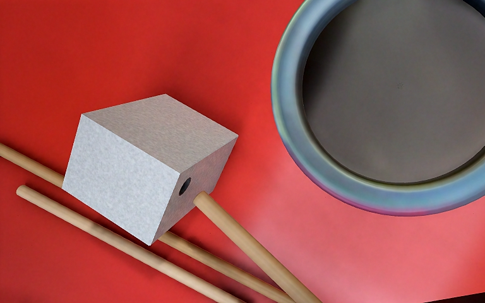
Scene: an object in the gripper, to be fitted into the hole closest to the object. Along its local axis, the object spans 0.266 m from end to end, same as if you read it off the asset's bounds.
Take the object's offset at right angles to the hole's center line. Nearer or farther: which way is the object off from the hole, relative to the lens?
Farther
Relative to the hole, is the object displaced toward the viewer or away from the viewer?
Away from the viewer
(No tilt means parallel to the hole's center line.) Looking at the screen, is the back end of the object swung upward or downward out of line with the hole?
downward
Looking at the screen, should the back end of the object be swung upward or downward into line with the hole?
upward
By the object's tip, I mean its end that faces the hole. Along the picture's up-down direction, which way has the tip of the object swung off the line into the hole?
Upward
